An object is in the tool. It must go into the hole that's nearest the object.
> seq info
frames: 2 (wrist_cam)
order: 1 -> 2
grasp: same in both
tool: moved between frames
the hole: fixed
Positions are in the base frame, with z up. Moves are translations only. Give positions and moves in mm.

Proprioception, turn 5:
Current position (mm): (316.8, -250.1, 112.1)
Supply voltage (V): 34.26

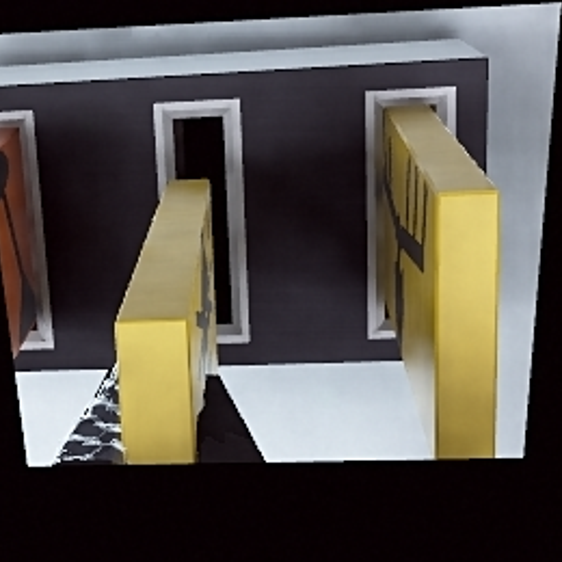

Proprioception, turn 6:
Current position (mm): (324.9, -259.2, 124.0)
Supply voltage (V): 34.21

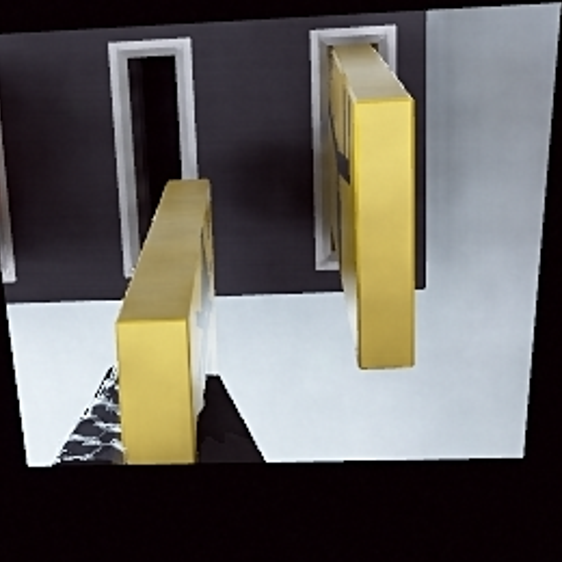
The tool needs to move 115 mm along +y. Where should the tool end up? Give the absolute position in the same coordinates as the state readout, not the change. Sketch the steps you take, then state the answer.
Now at (324.9, -259.2, 124.0)
Move by (0.0, 115.0, 0.0)
x: 324.9 + 0.0 = 324.9
y: -259.2 + 115.0 = -144.2
z: 124.0 + 0.0 = 124.0
So: (324.9, -144.2, 124.0)
